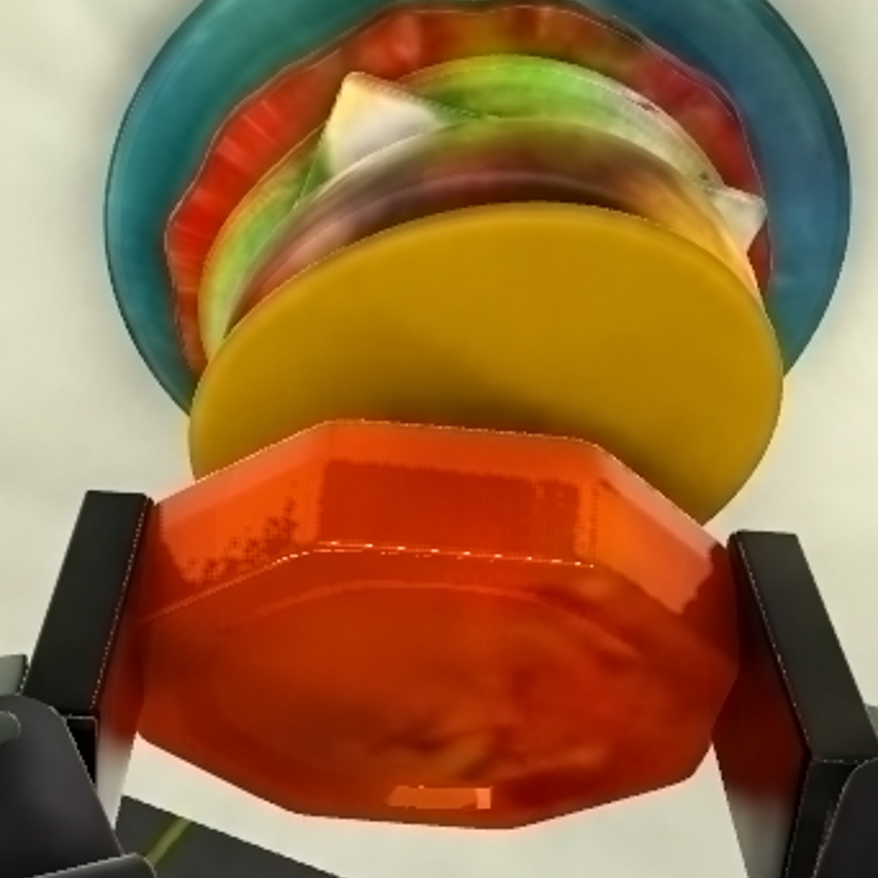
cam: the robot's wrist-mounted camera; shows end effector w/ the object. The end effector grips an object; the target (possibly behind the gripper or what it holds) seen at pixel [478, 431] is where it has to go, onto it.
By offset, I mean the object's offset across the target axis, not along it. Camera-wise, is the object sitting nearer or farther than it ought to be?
farther
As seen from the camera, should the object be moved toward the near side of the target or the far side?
near
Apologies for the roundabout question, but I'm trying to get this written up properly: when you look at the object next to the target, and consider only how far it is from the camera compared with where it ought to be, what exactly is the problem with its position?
It's too far from the camera
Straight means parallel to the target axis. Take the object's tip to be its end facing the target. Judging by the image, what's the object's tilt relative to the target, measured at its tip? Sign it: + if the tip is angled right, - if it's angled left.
2.5°
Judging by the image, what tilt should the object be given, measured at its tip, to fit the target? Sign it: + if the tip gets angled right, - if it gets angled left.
-2.5°
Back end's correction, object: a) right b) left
a
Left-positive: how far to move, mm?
-5.9 mm
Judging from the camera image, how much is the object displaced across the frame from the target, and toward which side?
5.9 mm toward the left
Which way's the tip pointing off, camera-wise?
Toward the camera.
